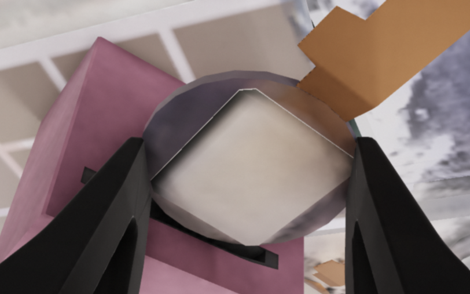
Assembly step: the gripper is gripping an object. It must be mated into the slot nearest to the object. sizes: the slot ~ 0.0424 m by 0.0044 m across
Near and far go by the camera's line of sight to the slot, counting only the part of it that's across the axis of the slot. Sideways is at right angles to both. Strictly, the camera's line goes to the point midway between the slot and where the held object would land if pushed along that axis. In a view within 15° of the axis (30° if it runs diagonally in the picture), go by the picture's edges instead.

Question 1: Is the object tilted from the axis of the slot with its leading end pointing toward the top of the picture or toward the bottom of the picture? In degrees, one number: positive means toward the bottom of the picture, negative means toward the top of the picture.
3
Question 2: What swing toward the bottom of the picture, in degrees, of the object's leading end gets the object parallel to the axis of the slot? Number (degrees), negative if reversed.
-3
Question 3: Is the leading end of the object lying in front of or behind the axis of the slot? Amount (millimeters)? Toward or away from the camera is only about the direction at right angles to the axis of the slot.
in front, 2.2 mm
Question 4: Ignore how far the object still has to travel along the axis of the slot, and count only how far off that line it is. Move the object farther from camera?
Yes
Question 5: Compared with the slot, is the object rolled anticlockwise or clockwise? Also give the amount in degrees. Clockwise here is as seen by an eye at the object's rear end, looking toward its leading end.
clockwise, 5 degrees
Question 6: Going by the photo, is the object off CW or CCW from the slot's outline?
It's off 5° CW.
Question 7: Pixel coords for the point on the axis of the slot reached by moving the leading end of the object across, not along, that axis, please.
(193, 218)
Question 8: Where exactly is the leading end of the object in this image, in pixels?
(188, 224)
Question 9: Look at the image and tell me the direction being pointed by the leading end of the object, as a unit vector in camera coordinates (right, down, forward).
[-0.56, 0.54, 0.63]
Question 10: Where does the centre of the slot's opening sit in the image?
(187, 223)
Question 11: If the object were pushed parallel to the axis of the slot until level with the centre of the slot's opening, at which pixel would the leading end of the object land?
(182, 229)
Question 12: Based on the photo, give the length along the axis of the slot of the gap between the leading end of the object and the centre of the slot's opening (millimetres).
2.4 mm
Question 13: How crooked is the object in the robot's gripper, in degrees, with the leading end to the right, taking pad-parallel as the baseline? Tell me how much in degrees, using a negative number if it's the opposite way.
-36
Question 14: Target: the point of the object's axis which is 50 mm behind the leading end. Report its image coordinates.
(356, 67)
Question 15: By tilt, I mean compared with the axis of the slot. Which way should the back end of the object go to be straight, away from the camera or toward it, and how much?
Toward the camera, 4 degrees.
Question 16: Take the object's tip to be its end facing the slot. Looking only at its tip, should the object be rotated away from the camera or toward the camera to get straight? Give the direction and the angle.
Away from the camera, 4°
